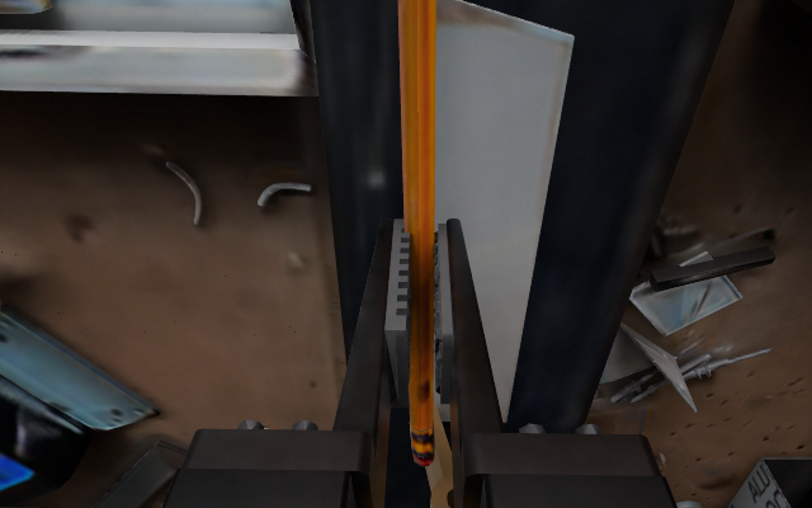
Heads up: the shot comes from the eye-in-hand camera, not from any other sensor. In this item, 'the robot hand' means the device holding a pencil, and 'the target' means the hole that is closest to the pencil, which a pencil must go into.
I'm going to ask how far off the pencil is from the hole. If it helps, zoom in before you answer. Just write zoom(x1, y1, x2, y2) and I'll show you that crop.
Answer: zoom(340, 358, 490, 508)
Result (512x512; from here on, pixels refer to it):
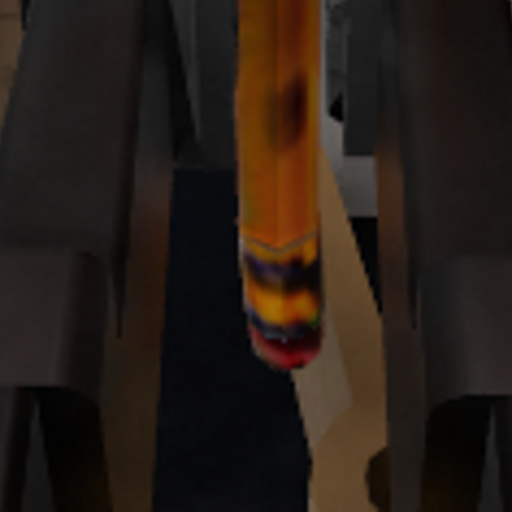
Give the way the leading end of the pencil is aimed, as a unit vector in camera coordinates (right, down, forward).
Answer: [0.04, 0.80, 0.60]
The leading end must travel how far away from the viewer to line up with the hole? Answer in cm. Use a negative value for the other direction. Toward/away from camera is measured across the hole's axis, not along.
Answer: -0.69
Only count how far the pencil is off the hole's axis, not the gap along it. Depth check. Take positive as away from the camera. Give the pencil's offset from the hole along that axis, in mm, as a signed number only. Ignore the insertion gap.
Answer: +6.9
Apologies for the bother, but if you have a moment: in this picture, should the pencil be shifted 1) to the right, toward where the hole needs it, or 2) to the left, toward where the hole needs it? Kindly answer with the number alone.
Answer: 1
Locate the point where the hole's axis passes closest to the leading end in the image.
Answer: (414, 420)
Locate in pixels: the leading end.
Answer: (287, 346)
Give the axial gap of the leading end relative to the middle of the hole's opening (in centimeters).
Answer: 1.22
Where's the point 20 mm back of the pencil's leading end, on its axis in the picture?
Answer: (283, 234)
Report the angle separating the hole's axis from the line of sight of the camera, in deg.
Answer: 28
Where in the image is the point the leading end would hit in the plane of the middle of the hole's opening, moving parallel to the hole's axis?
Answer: (286, 407)
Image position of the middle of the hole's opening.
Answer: (408, 480)
